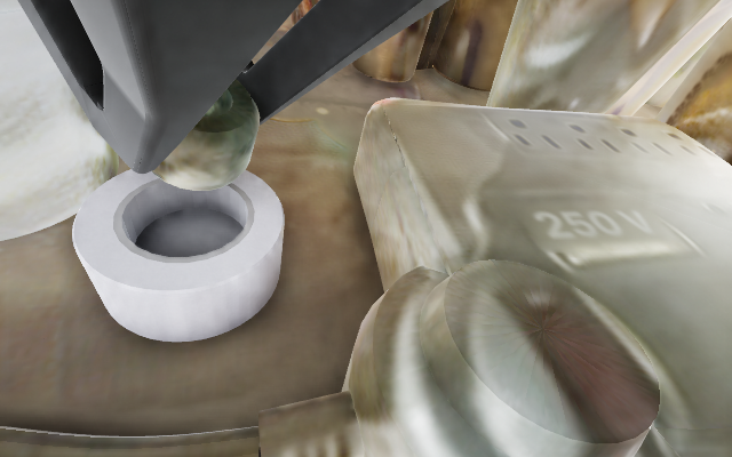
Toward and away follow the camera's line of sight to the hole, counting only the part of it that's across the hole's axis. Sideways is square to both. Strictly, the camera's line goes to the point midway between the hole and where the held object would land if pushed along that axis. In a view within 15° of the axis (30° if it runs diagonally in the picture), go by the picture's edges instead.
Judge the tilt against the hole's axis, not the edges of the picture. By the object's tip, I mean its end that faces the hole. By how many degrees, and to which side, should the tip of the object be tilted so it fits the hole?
8° to the right
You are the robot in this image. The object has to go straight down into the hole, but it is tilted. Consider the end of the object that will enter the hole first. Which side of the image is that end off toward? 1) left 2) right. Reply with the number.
1
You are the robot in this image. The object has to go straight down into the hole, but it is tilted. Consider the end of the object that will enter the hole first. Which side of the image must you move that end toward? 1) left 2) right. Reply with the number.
2
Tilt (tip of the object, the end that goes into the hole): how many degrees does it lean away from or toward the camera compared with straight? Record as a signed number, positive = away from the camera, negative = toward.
14°
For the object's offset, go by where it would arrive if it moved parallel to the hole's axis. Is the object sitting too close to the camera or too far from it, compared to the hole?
Too far
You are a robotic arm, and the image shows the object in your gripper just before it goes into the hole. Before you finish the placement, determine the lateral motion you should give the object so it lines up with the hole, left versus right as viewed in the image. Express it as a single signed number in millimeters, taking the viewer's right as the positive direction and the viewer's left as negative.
-3.3 mm
